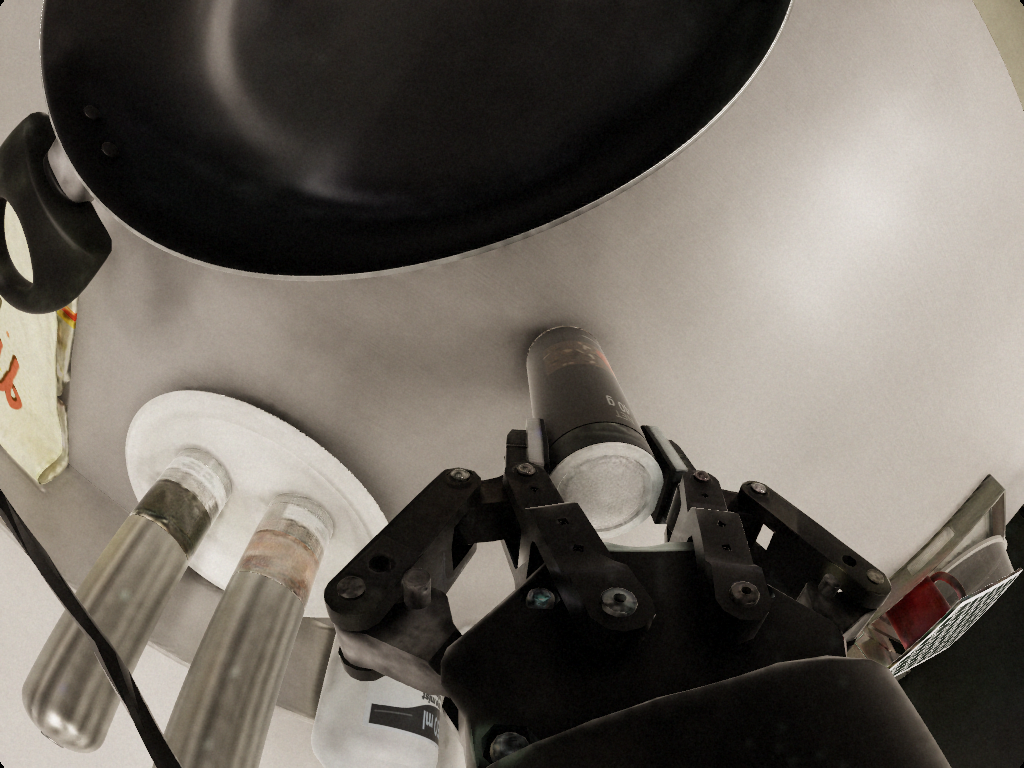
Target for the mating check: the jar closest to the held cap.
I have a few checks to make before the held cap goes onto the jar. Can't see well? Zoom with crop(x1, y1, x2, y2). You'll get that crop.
crop(470, 310, 700, 540)
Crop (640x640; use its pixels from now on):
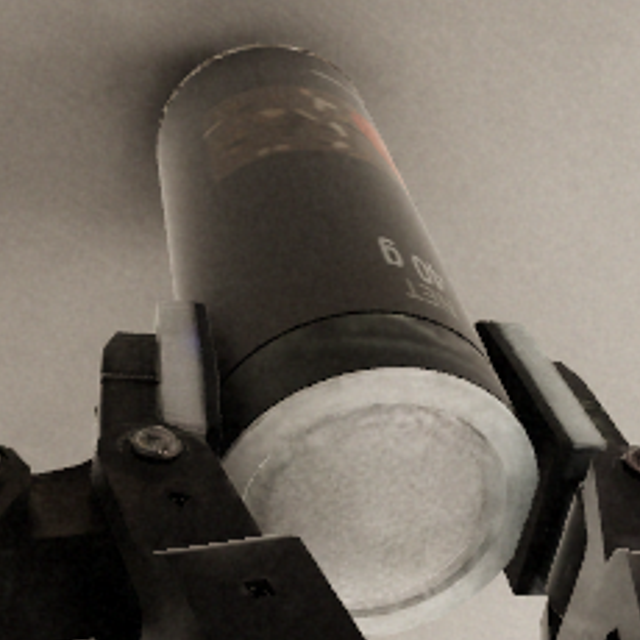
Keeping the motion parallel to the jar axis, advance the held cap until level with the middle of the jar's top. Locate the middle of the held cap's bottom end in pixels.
(351, 443)
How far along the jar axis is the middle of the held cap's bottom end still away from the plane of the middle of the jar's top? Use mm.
2.2 mm
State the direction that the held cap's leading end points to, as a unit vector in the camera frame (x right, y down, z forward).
[-0.01, -0.41, 0.91]
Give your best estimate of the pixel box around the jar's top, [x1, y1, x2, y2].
[195, 310, 503, 556]
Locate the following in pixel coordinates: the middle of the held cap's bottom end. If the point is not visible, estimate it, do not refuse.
(354, 454)
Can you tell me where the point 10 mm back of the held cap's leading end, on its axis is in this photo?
(369, 503)
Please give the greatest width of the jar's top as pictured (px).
315 px
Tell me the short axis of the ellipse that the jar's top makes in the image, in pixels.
236 px
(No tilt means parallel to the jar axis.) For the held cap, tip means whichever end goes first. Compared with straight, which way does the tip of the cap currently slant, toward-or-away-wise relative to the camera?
Away from the camera
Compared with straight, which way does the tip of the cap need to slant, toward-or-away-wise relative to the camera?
Toward the camera
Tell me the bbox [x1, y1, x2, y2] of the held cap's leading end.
[193, 313, 508, 574]
